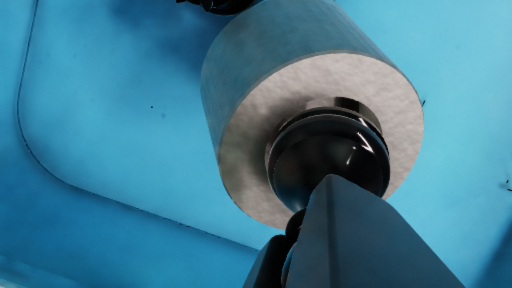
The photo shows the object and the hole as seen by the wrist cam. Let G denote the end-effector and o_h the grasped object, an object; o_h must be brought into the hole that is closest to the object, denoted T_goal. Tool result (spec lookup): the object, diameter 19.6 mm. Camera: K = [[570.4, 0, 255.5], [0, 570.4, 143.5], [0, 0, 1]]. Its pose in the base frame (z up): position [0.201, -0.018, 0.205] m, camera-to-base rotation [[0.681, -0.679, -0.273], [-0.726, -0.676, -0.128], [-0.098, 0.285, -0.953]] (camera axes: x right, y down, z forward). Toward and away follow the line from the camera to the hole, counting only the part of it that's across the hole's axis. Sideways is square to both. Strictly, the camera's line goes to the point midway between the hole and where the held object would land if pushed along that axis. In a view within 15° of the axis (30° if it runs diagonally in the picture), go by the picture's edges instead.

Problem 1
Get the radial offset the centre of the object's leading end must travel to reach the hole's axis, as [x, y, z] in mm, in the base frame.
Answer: [-0.8, -1.2, -0.5]
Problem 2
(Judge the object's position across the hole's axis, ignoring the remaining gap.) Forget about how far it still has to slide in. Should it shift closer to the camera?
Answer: No
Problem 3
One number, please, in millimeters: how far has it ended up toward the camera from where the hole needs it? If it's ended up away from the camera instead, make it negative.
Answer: +1.5 mm
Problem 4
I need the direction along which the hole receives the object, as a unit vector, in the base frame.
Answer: [0.00, 0.39, -0.92]
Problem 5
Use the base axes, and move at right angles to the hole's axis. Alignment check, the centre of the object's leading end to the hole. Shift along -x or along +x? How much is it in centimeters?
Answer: -x, 0.08 cm
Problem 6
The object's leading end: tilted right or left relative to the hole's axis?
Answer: right
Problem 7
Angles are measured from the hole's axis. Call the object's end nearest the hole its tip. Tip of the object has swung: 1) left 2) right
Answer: 2
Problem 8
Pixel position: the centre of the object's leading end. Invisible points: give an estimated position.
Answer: (329, 155)
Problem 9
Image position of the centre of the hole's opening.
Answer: (324, 151)
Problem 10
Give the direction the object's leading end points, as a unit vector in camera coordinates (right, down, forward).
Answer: [0.14, -0.54, 0.83]
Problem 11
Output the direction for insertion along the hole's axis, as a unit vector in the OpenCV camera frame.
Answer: [-0.20, -0.53, 0.83]
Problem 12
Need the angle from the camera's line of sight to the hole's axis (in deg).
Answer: 38°
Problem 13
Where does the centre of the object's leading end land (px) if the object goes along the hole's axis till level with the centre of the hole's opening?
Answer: (322, 143)
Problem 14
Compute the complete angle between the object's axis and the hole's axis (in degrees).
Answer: 20°
